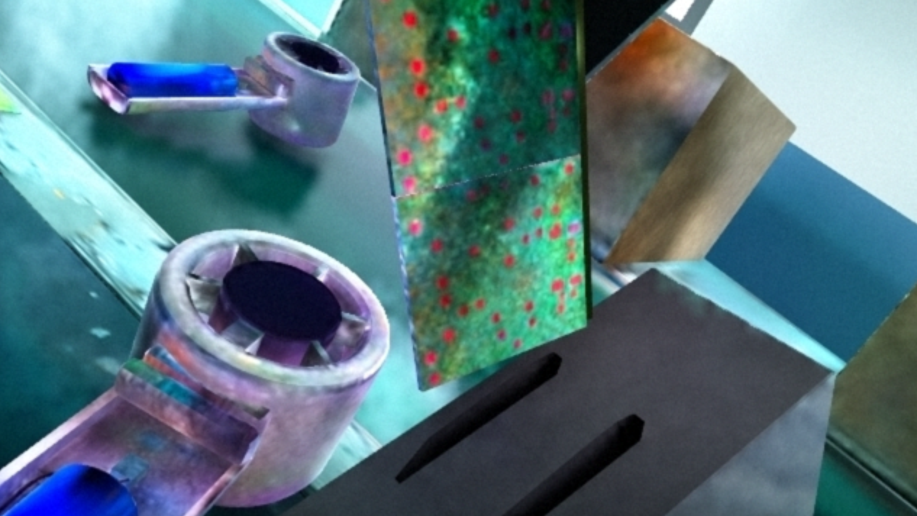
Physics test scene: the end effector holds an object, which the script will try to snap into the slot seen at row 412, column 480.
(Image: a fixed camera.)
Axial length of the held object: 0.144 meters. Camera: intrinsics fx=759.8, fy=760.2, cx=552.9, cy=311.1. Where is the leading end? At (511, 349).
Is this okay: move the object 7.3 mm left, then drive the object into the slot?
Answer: No. Tilt the object's back end 9 deg left and 16 deg closer to the camera, pivoting on its leading end. Then make that move, and guide it straight in.
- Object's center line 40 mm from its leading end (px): (489, 84)
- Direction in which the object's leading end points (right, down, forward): [0.05, 0.91, 0.41]
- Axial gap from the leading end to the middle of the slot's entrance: 11.4 mm
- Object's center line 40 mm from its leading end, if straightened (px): (455, 115)
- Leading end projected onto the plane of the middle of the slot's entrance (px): (522, 398)
